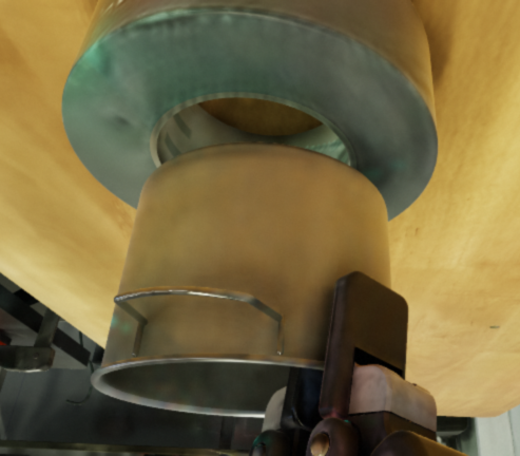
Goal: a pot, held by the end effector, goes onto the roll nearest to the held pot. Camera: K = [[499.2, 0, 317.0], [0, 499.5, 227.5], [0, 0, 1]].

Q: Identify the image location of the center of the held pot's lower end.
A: (266, 210)
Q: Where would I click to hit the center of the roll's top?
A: (254, 165)
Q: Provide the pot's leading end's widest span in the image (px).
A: 237 px
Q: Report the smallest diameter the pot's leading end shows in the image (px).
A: 119 px
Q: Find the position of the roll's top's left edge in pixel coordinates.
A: (66, 140)
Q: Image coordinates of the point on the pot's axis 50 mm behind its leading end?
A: (256, 340)
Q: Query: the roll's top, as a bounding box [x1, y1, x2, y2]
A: [61, 9, 437, 247]
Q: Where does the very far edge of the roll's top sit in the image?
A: (247, 246)
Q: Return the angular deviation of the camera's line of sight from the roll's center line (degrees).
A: 54°
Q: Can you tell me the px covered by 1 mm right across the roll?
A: 2.6
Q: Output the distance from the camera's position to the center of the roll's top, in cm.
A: 19.9 cm
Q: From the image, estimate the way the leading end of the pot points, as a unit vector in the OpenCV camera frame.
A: [0.02, -0.88, 0.47]
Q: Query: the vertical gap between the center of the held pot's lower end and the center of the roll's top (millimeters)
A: 18.2 mm
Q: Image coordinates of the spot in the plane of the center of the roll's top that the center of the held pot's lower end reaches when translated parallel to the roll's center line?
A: (270, 171)
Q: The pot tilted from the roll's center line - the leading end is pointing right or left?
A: left
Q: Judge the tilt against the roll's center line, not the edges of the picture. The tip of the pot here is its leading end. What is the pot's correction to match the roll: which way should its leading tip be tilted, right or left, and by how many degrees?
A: Right, 2 degrees
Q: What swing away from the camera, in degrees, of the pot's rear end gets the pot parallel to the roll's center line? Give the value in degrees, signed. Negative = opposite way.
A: -1
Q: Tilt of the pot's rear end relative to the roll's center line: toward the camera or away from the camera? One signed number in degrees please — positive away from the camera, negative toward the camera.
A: +1
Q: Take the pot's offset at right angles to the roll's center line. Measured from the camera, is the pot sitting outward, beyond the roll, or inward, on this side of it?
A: Outward
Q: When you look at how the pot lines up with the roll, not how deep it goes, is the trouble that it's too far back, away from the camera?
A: Yes
